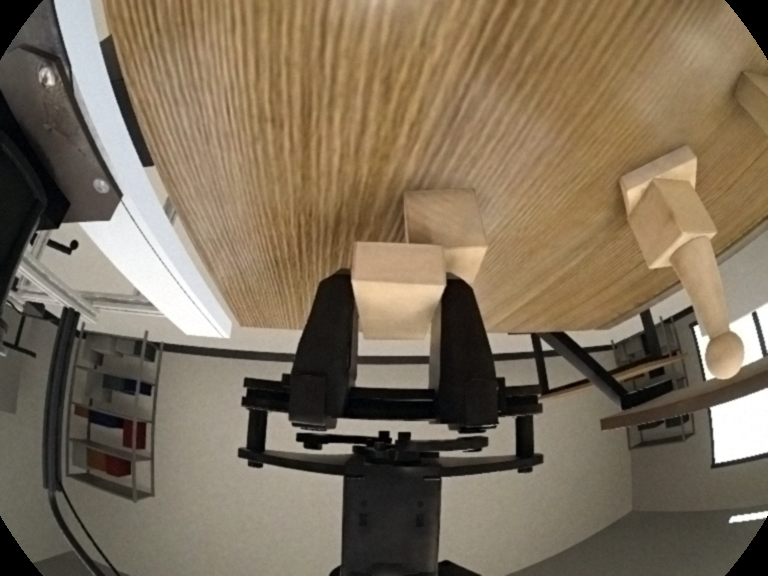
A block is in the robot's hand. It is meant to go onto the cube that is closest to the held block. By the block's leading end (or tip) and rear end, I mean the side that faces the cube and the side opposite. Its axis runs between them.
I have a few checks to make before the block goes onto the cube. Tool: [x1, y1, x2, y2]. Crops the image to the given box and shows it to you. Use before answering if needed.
[200, 120, 540, 460]
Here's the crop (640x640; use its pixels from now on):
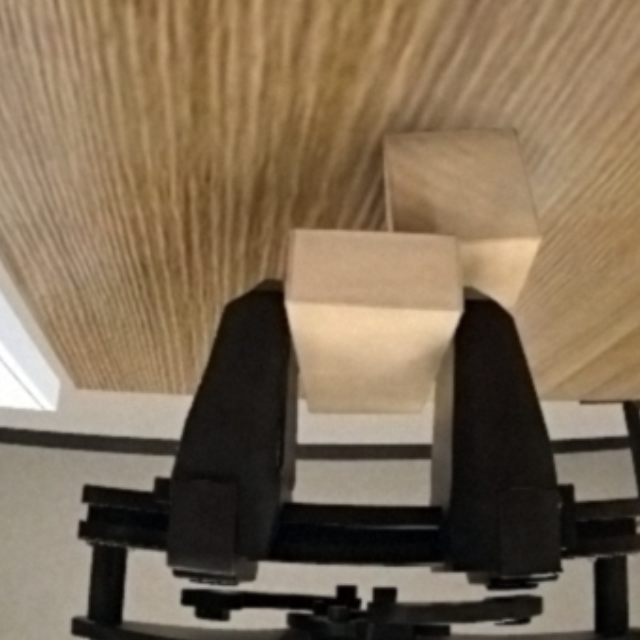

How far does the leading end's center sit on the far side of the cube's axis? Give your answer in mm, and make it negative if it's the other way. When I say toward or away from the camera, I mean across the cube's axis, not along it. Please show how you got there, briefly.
Leading end at (369, 309), cube at (463, 280)
Gap along the axis ≈ 4.0 mm
Pushed straight on, it lands at (367, 292)
Its miss has a component of 1.4 px away from the camera
Scale that way ≈ 2.24 px/mm
Offset = 1.4 / 2.24 = 0.6 mm
Final answer: 0.6

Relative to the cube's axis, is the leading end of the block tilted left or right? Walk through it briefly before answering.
Leading end at (369, 309)
10 mm back along its center line: (368, 353)
If it were straight, that would be at (371, 353)
The difference has a component of 3.4 px left
At about 4.91 px/mm, that's 3.4 / 4.91 = 0.7 mm
Its rear end leans asin(0.7 / 10) = 4° that way, so its leading end points right
Final answer: Right

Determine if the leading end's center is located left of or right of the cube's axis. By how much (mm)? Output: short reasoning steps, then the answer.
Leading end at (369, 309), cube at (463, 280)
Gap along the axis ≈ 4.0 mm
Pushed straight on, it lands at (367, 292)
Its miss has a component of 96.6 px left
Scale that way ≈ 4.71 px/mm
Offset = 96.6 / 4.71 = 20.5 mm
Final answer: Left, 20.5 mm

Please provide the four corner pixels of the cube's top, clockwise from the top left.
(394, 246), (545, 237), (517, 308), (394, 317)

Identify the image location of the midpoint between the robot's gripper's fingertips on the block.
(370, 311)

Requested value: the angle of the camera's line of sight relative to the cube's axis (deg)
62°
